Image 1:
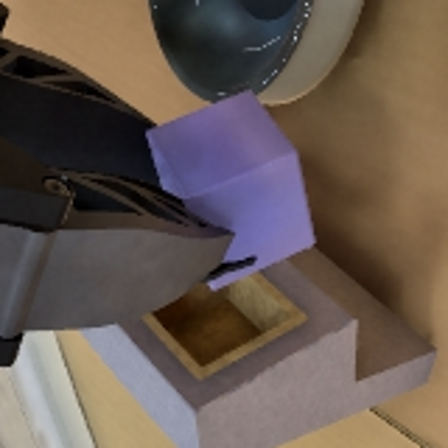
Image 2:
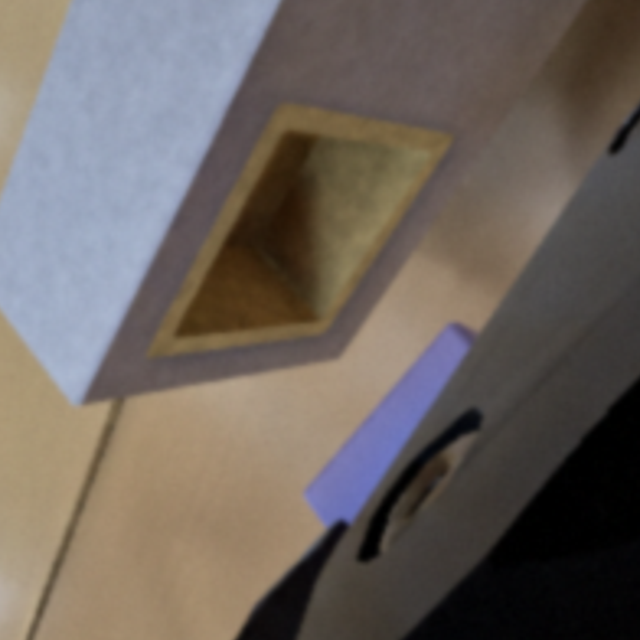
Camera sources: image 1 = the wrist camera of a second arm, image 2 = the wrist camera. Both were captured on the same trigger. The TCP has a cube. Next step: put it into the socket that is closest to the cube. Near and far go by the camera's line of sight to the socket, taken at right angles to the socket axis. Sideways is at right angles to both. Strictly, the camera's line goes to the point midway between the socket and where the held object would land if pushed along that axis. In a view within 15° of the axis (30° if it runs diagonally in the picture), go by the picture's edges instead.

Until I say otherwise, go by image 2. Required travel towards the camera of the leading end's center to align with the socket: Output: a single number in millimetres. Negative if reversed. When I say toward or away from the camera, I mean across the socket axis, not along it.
8.1
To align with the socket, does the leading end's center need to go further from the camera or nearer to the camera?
Nearer
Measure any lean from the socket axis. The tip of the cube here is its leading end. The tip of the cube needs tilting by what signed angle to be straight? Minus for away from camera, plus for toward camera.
+11°
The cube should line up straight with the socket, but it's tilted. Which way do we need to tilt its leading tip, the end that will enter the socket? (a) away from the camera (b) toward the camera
b
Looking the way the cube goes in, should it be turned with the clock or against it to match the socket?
Against it
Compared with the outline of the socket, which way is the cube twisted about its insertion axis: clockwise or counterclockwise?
It's twisted clockwise.
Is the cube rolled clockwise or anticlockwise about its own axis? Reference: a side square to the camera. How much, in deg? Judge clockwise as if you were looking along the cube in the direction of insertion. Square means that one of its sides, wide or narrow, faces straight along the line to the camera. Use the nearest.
Anticlockwise, 19°
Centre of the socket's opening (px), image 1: [213, 307]
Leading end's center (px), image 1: [242, 232]
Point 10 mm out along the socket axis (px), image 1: [211, 279]
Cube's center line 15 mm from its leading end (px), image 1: [230, 186]
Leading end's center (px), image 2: [430, 422]
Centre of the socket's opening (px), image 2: [306, 242]
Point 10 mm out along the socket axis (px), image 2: [353, 293]
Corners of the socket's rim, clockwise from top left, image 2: [284, 129], [432, 152], [321, 321], [170, 339]
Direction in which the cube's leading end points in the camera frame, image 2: [-0.57, -0.71, 0.42]
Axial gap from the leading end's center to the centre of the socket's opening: 27.6 mm
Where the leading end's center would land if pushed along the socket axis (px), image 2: [306, 282]
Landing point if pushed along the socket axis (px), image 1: [245, 314]
